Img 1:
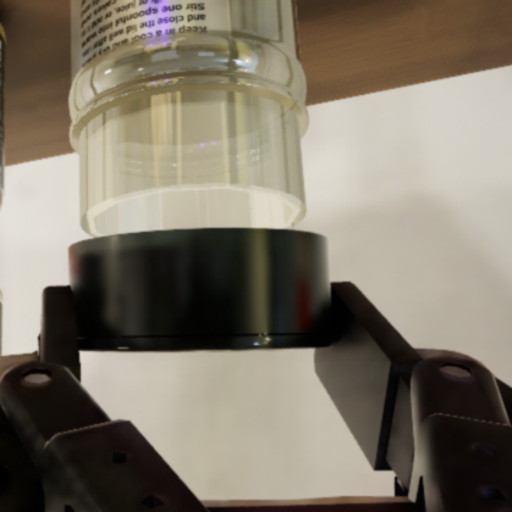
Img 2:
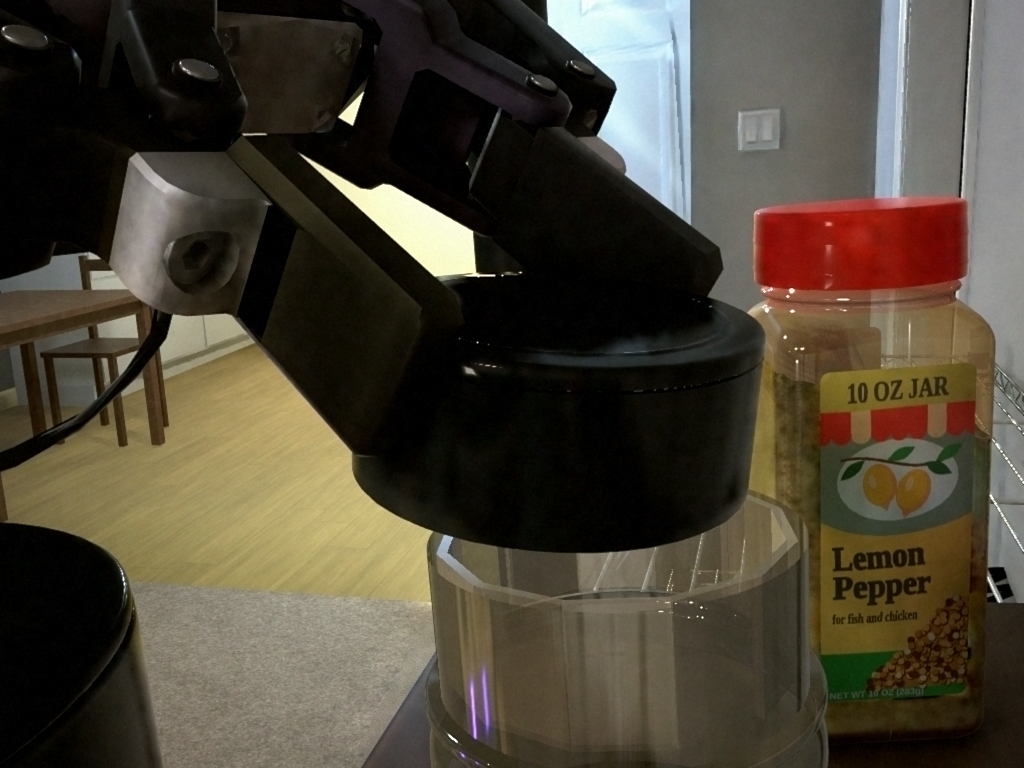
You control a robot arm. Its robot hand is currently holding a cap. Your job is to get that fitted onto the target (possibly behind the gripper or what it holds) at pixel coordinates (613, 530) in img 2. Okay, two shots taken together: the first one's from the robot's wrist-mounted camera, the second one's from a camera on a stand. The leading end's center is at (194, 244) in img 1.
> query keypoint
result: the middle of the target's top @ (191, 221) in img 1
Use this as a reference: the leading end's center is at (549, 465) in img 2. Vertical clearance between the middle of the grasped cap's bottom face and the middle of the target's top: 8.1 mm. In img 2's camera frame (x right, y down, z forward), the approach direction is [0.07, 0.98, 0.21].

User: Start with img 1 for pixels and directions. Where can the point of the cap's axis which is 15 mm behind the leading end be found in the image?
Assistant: (197, 315)
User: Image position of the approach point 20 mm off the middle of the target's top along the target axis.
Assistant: (195, 307)
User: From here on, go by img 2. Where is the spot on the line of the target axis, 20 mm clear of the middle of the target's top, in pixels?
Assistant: (605, 386)
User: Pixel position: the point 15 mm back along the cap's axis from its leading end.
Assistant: (555, 361)
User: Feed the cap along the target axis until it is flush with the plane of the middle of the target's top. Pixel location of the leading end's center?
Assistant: (552, 520)
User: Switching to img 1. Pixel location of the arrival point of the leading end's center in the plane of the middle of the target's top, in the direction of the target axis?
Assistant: (193, 208)
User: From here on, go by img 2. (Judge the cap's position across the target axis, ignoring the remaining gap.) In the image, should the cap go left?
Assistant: No
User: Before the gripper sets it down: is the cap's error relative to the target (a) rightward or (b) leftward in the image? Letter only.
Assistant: b
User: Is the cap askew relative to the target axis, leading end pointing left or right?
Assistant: Left
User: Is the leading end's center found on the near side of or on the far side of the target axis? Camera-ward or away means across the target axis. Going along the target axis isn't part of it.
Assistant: Far side
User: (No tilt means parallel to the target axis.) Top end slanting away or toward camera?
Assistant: toward
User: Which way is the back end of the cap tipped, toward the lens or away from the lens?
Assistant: Toward the lens
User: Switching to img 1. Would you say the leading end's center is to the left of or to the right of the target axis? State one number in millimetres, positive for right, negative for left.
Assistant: +0.6
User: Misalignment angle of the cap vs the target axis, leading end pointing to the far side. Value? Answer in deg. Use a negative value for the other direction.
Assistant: -9
